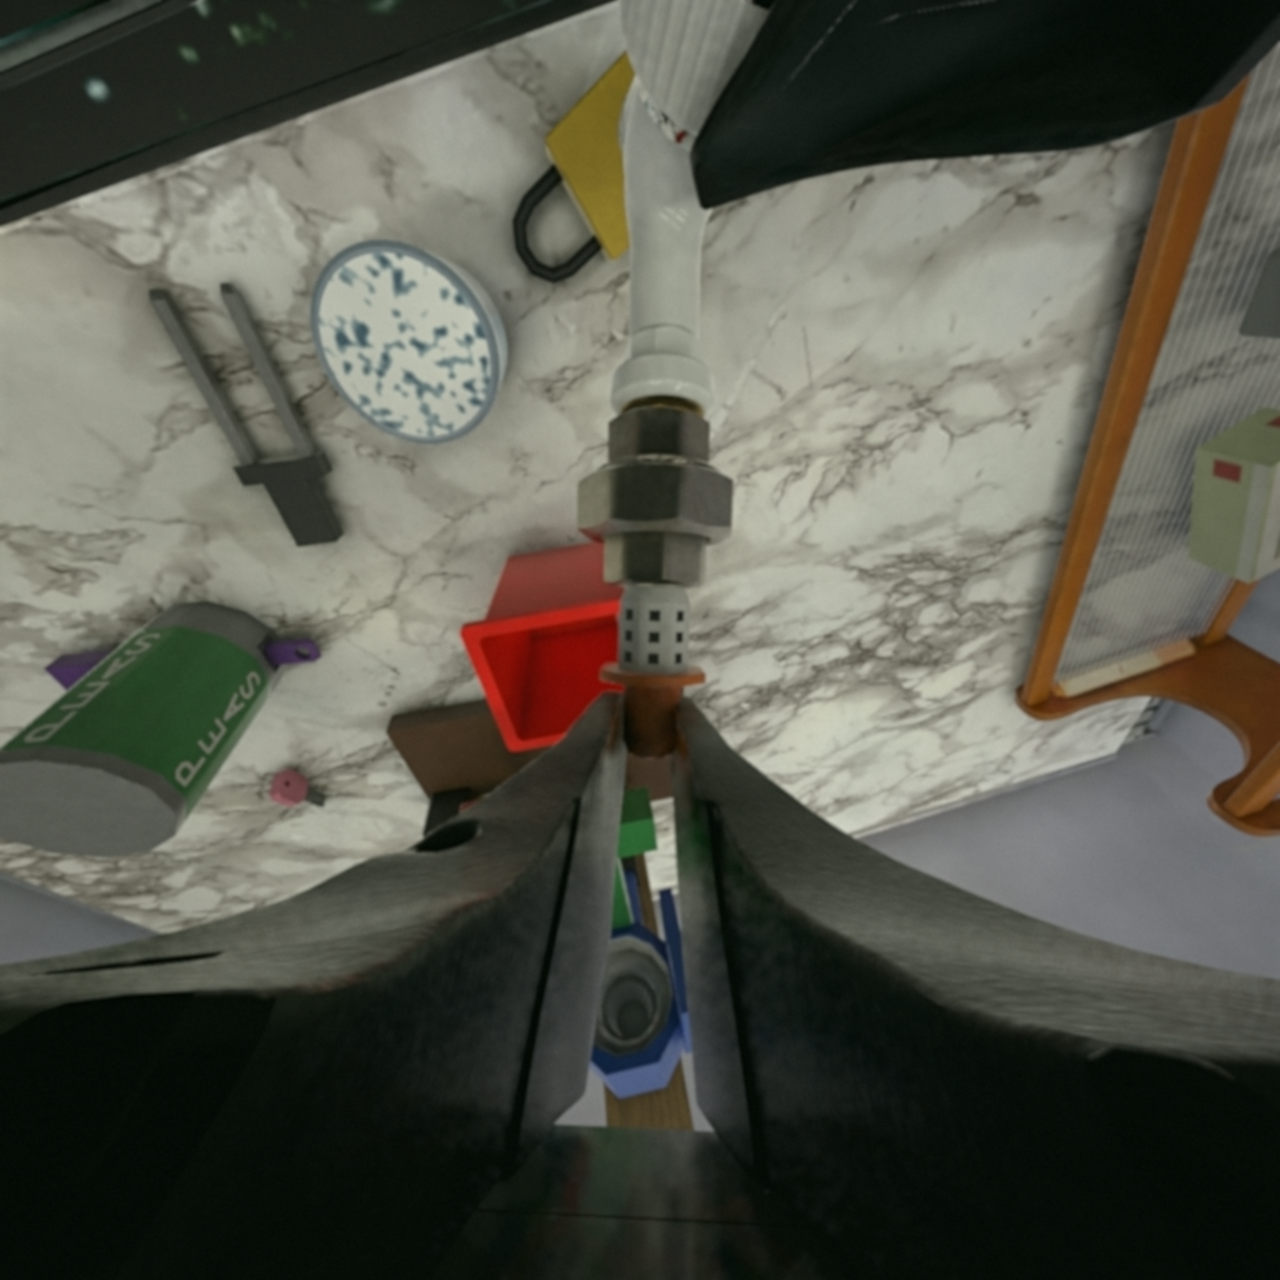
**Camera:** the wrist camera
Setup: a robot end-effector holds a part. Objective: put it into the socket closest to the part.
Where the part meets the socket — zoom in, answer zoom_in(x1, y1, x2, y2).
zoom_in(480, 520, 760, 800)
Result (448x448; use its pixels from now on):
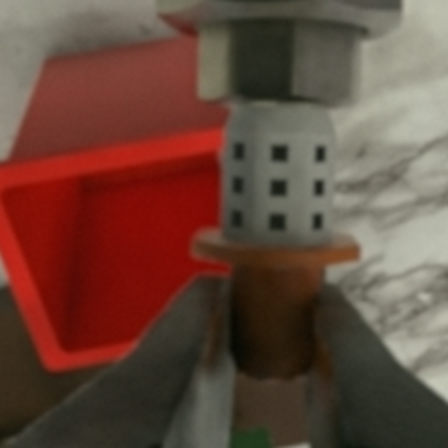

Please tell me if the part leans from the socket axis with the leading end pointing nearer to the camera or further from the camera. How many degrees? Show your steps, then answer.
Leading end at (280, 106)
30 mm back along its center line: (274, 296)
If it were straight, that would be at (276, 297)
The difference has a component of 0.7 px further from the camera
At about 1.32 px/mm, that's 0.7 / 1.32 = 0.5 mm
Its tail end leans asin(0.5 / 30) = 1° that way, so its leading end points nearer to the camera
=> nearer, 1°
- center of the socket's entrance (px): (280, 106)
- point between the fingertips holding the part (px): (274, 268)
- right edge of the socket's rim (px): (336, 107)
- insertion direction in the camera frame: [0.02, -1.00, -0.07]
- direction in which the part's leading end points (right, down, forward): [0.03, -1.00, -0.09]
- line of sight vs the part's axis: 88°
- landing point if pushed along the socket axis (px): (280, 102)
